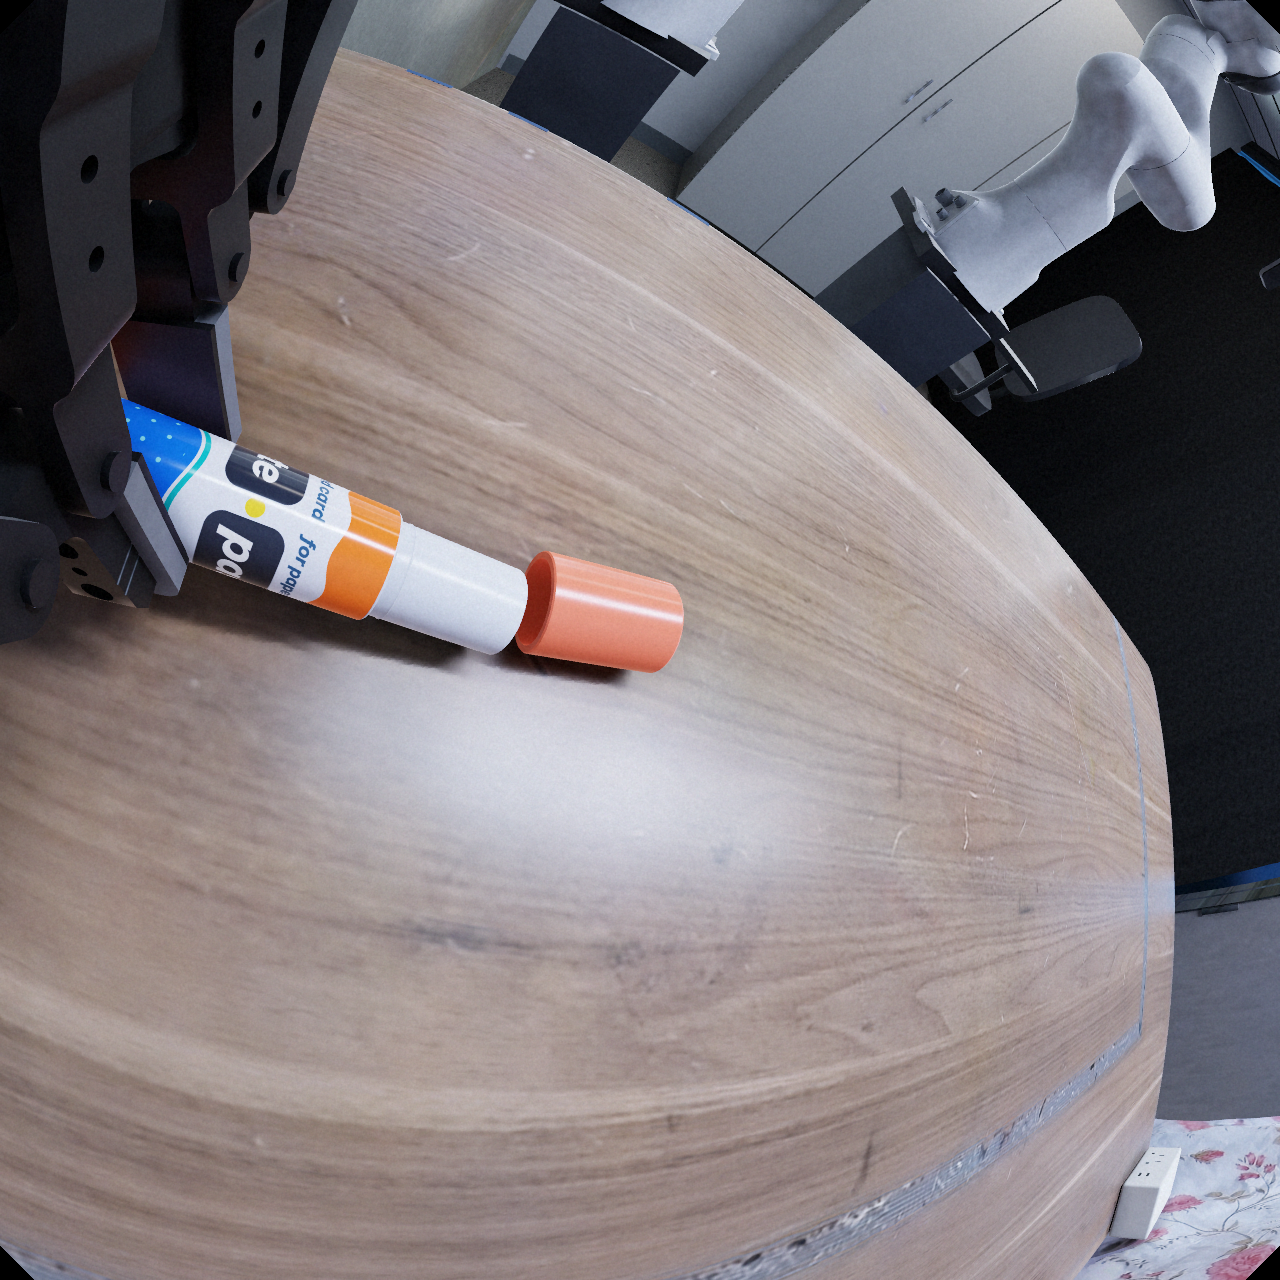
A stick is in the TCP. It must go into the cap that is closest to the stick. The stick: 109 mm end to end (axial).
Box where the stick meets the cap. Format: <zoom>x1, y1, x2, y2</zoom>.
<zoom>190, 260, 740, 810</zoom>
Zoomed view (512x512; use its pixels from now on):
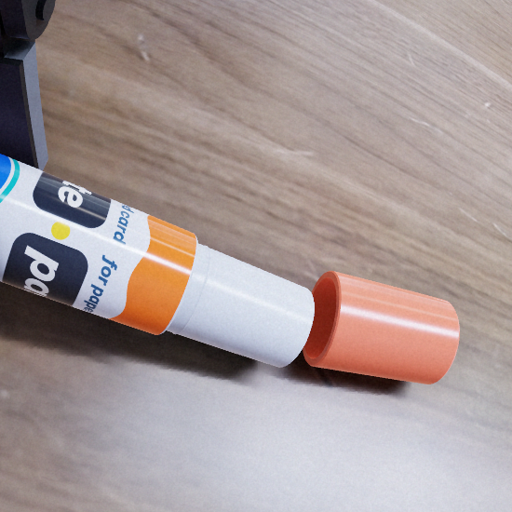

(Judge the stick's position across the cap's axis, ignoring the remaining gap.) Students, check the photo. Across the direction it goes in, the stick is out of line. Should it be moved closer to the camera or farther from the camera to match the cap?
Farther

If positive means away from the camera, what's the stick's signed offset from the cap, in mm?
-3.1 mm

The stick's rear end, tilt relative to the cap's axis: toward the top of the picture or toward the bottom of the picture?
Up

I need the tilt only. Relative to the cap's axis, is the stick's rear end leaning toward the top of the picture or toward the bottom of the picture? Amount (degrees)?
8 degrees up

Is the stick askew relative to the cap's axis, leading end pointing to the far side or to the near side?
Far side

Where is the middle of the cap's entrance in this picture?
[319, 317]

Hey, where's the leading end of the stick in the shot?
[291, 327]

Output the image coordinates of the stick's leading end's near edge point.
[310, 332]

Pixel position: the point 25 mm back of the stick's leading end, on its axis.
[200, 293]

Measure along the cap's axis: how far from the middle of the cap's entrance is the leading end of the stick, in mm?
7.9 mm

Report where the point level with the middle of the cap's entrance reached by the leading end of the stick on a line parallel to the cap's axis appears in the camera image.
[320, 333]
